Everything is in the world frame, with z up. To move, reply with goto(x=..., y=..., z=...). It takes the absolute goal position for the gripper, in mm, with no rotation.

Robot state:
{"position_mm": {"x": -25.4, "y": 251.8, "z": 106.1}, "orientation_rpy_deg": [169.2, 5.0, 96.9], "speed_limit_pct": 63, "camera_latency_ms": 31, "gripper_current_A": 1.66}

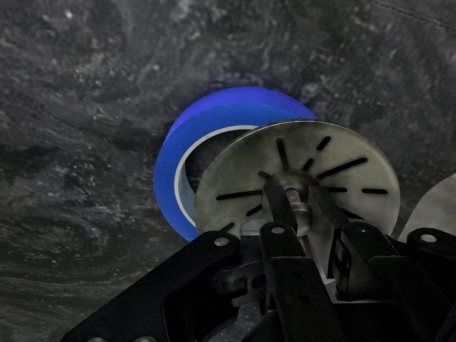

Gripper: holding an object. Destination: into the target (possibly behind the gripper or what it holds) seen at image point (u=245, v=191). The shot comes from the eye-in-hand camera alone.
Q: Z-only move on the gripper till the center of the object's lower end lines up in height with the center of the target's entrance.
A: goto(x=-25.4, y=251.8, z=71.9)
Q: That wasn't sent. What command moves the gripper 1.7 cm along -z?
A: goto(x=-25.4, y=251.8, z=89.1)
